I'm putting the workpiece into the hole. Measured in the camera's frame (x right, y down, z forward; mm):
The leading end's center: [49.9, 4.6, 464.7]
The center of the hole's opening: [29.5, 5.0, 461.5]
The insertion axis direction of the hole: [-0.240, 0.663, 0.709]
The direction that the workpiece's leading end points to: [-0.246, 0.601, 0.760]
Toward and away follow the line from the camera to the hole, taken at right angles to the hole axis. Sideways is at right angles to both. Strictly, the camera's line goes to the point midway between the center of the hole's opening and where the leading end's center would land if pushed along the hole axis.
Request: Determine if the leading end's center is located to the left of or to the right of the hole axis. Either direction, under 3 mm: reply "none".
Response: right

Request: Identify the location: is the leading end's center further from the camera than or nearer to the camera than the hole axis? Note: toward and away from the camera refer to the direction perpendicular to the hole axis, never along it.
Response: further

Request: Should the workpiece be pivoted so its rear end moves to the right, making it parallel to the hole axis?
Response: no

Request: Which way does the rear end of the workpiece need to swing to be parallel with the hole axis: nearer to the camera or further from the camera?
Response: further
